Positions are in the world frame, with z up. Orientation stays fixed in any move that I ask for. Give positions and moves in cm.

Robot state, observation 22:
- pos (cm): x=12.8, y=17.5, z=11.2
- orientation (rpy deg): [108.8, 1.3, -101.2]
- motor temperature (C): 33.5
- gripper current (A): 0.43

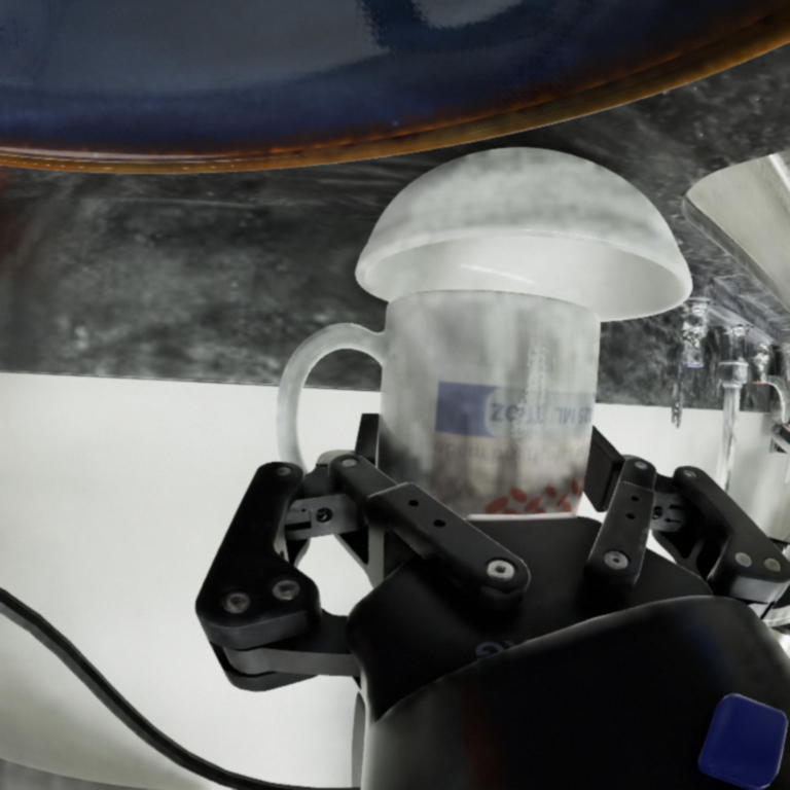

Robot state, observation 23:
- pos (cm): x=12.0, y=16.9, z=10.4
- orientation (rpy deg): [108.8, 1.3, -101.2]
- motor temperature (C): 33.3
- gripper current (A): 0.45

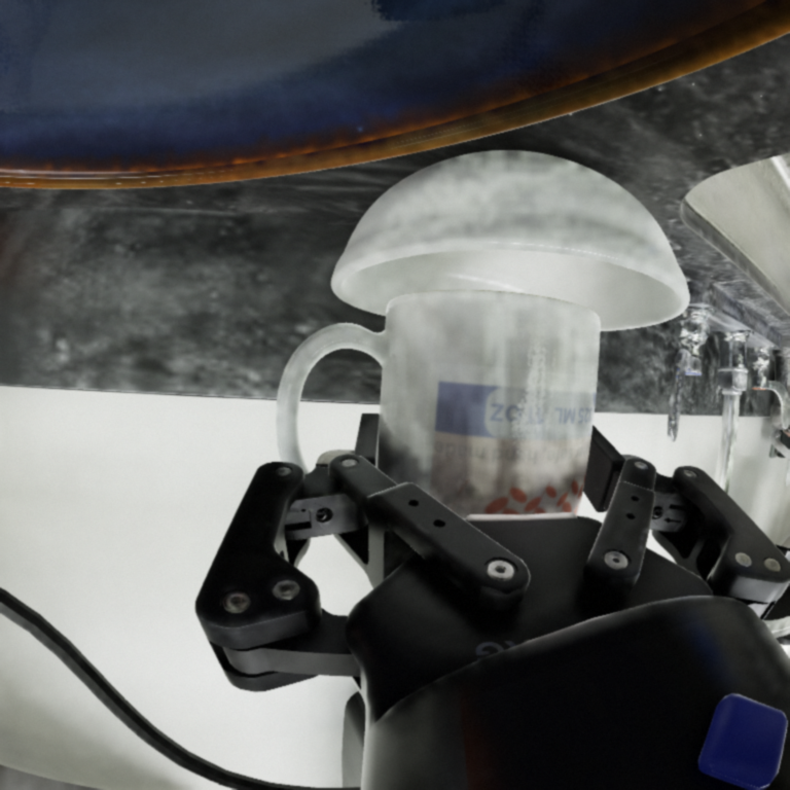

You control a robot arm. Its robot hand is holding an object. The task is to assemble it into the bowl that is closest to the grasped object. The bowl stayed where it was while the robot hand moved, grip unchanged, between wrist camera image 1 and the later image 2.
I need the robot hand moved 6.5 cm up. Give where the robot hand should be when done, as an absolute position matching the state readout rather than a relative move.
x=12.0, y=16.9, z=16.9

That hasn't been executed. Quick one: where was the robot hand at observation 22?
x=12.8, y=17.5, z=11.2

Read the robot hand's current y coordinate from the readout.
16.9 cm
